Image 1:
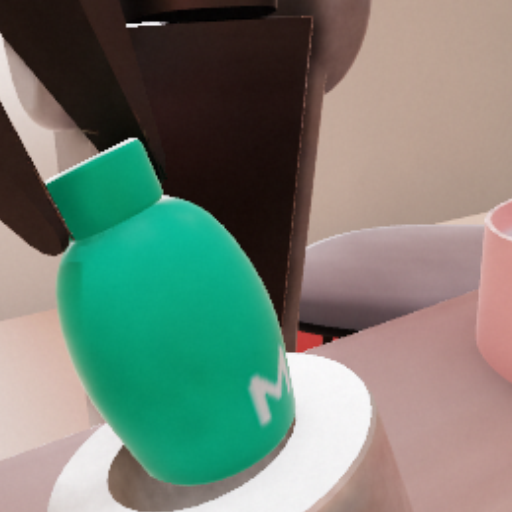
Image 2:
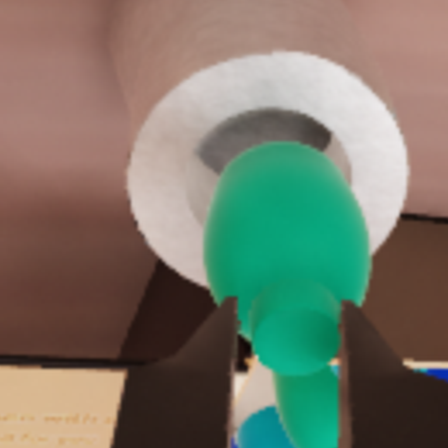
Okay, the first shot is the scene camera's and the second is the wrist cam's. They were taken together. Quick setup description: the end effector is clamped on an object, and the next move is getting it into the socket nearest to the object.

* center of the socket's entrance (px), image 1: [197, 441]
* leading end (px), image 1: [219, 433]
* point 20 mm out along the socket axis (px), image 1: [139, 320]
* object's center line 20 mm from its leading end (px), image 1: [160, 312]
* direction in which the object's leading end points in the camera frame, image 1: [0.42, 0.85, 0.32]
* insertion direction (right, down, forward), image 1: [0.41, 0.86, 0.31]
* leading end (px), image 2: [280, 197]
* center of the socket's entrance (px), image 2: [268, 183]
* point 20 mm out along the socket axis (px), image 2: [276, 246]
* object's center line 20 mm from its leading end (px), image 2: [287, 261]
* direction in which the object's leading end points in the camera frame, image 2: [-0.11, -0.44, 0.89]
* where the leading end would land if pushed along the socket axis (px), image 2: [280, 196]
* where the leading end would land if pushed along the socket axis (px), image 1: [219, 435]
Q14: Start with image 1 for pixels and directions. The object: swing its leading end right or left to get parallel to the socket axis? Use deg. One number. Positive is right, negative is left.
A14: -1
